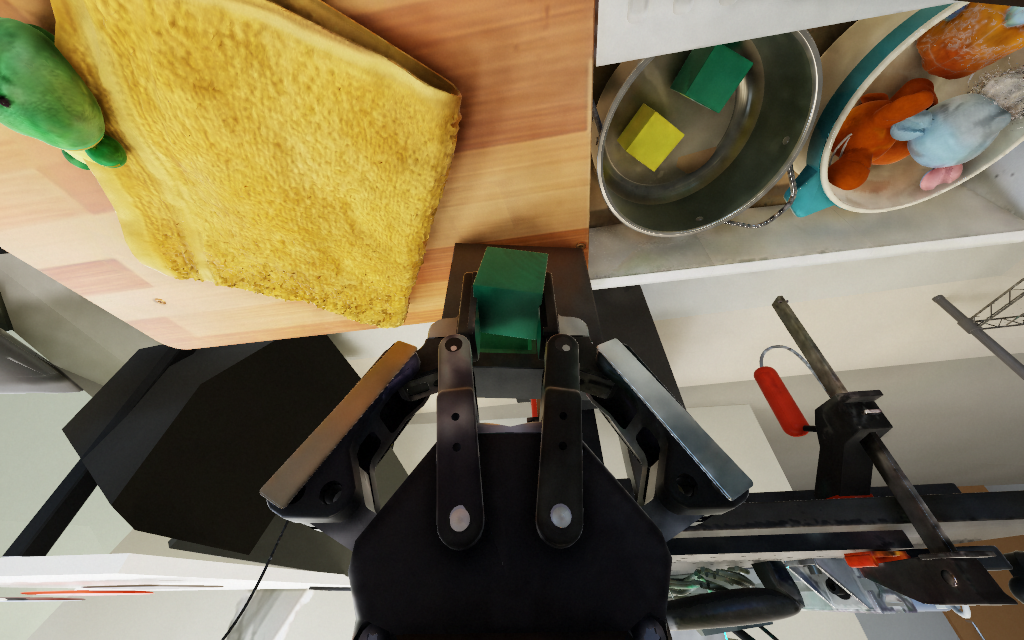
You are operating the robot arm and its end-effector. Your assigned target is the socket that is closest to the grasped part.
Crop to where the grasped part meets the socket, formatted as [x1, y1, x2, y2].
[410, 240, 580, 410]
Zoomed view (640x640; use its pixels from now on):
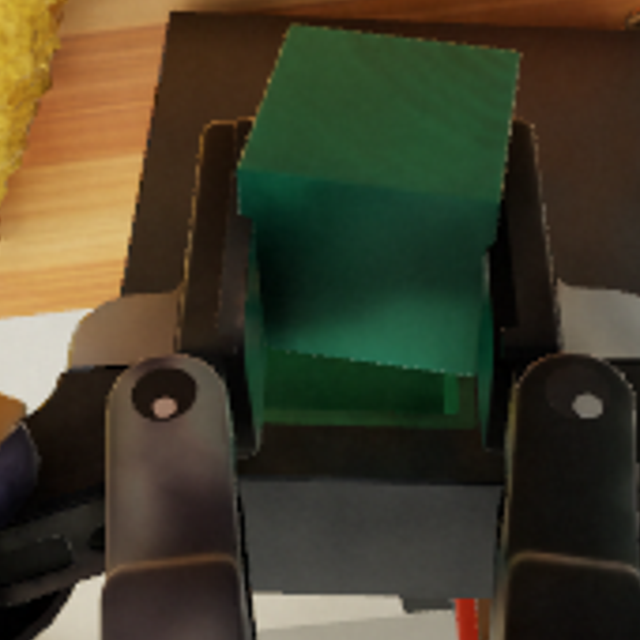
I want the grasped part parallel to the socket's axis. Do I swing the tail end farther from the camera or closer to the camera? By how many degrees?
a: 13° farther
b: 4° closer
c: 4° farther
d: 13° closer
b
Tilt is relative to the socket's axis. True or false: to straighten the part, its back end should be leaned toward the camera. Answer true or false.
true
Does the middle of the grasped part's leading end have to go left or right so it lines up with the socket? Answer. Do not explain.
Left
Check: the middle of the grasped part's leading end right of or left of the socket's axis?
Right
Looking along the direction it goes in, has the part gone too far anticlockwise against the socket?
No
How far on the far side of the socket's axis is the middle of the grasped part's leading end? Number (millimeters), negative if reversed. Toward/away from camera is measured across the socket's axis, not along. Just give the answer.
-5.7
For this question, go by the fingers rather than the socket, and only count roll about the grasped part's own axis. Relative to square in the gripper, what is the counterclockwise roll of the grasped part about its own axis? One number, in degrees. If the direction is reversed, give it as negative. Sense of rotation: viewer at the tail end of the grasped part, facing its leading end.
-10
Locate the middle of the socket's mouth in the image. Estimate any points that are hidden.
(347, 322)
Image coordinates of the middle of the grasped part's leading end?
(378, 281)
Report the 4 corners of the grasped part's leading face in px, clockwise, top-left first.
(293, 196), (497, 223), (476, 379), (246, 347)
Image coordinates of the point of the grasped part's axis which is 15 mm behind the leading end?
(382, 197)
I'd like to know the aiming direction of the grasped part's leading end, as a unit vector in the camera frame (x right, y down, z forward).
[-0.04, 0.69, 0.72]
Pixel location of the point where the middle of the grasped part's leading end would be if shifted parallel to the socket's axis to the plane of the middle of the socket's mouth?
(372, 354)
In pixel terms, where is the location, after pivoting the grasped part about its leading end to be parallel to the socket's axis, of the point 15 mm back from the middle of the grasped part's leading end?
(384, 202)
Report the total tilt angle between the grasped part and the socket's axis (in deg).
4
